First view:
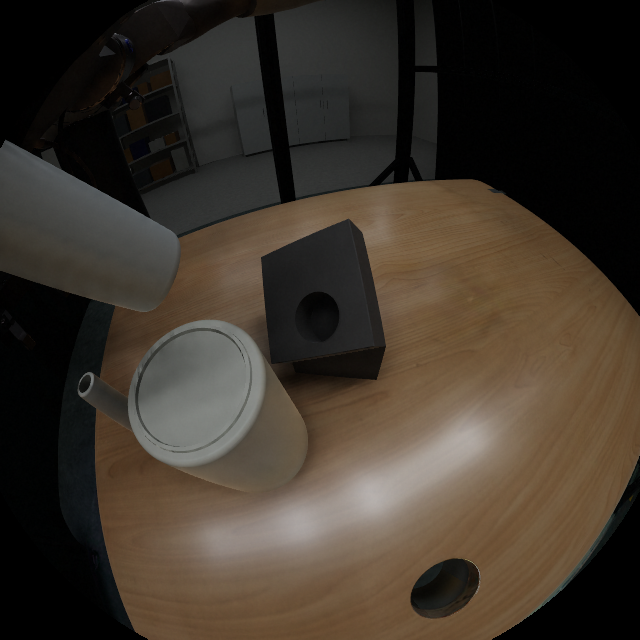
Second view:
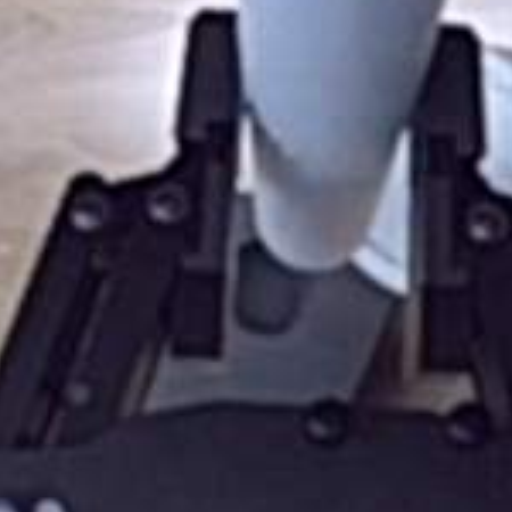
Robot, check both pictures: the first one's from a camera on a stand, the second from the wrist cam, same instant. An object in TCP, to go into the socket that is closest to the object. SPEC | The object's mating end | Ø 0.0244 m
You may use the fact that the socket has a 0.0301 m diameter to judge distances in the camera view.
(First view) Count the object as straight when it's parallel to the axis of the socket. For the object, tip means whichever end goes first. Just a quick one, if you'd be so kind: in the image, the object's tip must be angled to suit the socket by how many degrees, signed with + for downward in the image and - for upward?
-7.2°
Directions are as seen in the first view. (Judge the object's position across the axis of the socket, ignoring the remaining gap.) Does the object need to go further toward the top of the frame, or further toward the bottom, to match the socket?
Further toward the bottom
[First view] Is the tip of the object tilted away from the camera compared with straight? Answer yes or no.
yes
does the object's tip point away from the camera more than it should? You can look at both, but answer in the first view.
yes
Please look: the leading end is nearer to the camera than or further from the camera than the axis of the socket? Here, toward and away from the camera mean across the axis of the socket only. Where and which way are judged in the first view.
Nearer
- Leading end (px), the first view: (157, 271)
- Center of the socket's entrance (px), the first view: (316, 316)
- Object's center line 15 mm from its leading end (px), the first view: (113, 254)
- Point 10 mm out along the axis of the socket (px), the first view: (306, 315)
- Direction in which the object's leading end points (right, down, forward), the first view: [0.35, 0.18, 0.92]
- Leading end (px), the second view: (315, 215)
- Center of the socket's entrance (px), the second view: (265, 286)
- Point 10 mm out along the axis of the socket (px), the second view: (271, 281)
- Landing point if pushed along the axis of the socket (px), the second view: (245, 283)
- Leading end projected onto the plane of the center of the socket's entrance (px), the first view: (324, 311)
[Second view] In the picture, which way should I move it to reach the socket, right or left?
right
